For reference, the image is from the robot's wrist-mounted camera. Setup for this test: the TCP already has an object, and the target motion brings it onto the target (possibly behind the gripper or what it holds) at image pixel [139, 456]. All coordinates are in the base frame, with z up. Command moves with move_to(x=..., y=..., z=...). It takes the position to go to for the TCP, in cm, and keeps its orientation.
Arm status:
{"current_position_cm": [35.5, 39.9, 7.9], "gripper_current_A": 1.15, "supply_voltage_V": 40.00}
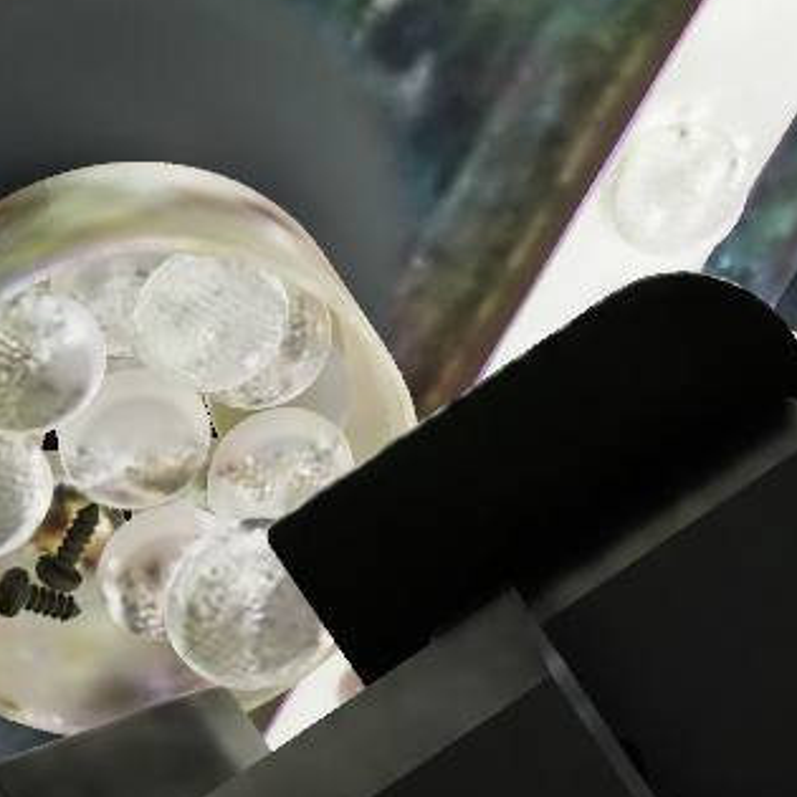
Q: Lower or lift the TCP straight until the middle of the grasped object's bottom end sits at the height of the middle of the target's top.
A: move_to(x=35.5, y=39.9, z=4.7)
